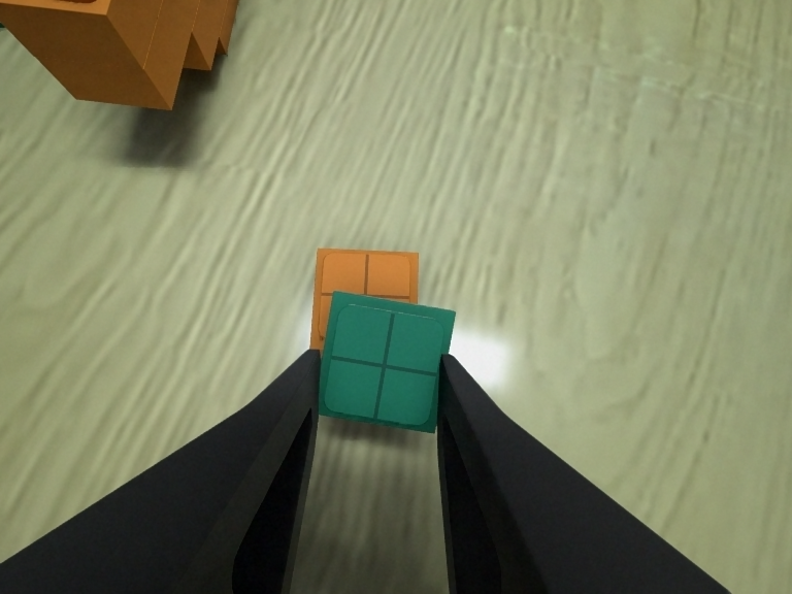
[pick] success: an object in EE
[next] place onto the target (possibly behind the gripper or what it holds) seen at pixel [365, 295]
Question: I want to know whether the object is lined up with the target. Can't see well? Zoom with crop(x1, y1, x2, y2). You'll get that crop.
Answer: crop(170, 190, 540, 560)
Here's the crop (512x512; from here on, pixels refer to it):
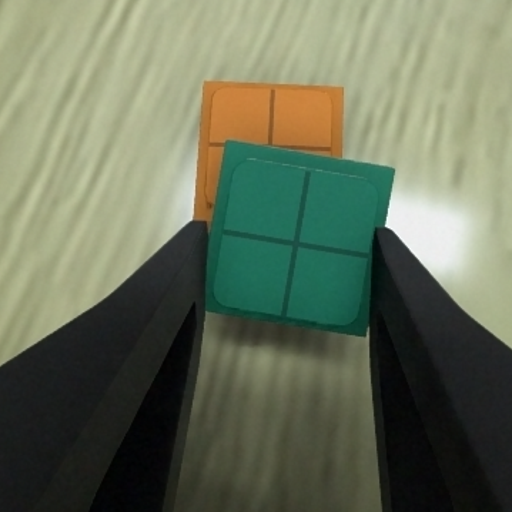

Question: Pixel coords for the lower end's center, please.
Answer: (296, 231)

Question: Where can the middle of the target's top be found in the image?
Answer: (270, 146)

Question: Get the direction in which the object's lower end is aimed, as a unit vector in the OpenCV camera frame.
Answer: [-0.02, -0.02, 1.00]

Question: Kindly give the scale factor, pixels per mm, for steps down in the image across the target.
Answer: 4.6

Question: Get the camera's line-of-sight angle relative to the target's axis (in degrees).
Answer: 14

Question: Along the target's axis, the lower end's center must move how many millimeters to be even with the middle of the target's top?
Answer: Unclear from nearly end-on: probably 0 to 10 mm. A look from the side would help.

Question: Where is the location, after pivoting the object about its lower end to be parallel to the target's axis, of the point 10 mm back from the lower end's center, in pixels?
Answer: (297, 225)

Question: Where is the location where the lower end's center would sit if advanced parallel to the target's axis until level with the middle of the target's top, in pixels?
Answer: (295, 234)

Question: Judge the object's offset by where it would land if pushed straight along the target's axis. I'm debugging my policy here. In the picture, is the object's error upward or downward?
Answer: Downward

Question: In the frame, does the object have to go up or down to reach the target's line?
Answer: It has to go up in the frame.

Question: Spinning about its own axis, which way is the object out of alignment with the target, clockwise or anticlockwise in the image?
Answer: It's out clockwise.

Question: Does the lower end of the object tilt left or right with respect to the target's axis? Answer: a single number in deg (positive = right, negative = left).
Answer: 1

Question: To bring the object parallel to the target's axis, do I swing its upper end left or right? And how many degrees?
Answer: 1° right

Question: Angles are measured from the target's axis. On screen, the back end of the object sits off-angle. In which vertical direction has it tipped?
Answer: Down

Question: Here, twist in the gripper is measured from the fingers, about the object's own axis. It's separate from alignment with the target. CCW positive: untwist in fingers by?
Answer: +7°

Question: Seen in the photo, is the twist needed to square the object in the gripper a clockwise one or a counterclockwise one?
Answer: It's a counterclockwise twist.
